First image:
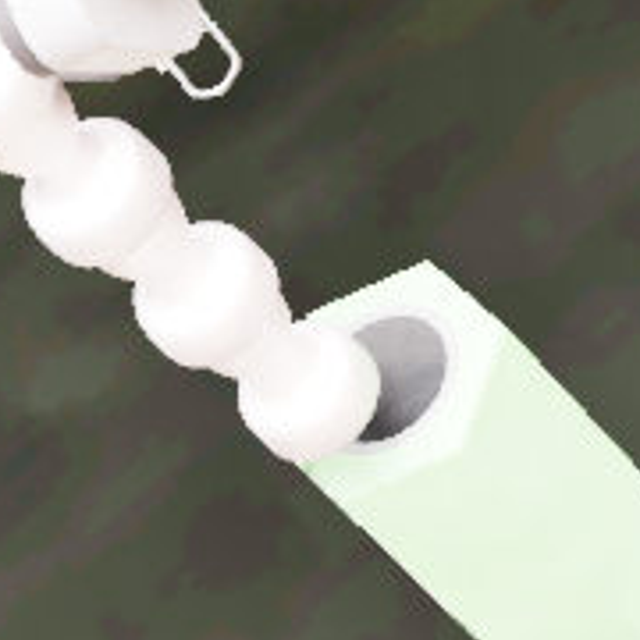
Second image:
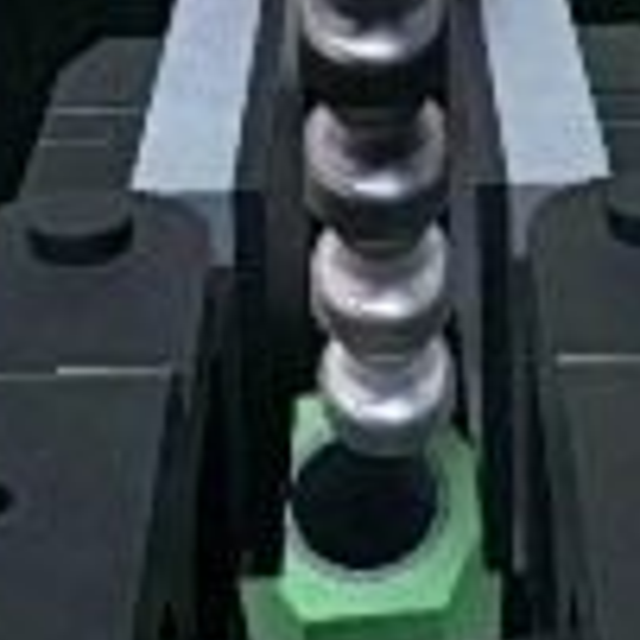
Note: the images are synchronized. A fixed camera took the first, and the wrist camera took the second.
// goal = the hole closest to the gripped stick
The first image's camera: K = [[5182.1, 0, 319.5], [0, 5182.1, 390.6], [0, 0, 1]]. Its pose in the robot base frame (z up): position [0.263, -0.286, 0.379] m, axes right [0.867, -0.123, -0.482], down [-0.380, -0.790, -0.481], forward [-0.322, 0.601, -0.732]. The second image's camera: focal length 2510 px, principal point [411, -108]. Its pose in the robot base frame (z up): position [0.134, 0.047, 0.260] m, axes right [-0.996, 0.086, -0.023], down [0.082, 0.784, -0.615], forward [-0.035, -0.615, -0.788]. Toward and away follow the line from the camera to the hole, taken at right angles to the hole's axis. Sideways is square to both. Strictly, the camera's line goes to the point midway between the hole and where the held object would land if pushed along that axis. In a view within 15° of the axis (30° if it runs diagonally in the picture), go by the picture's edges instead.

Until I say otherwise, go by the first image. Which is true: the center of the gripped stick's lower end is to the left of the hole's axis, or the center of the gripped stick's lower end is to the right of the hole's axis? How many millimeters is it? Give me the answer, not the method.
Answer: 5 mm left
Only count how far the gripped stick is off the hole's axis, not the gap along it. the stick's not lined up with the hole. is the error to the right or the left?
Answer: to the left
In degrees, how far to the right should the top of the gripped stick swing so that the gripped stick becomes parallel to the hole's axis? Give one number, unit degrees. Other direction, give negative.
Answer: 1
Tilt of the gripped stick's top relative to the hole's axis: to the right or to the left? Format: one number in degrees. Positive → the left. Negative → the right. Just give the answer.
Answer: 1
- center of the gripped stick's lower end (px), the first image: [322, 403]
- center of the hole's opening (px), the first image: [382, 378]
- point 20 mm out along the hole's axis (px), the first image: [259, 253]
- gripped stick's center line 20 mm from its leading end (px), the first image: [192, 281]
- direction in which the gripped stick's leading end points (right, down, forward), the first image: [0.49, 0.46, 0.74]
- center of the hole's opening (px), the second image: [364, 499]
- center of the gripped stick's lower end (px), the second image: [388, 396]
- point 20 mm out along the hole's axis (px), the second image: [353, 383]
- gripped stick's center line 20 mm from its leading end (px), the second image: [382, 265]
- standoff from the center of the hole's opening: 7 mm
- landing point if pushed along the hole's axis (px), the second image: [390, 435]
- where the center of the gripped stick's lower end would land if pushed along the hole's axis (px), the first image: [363, 444]
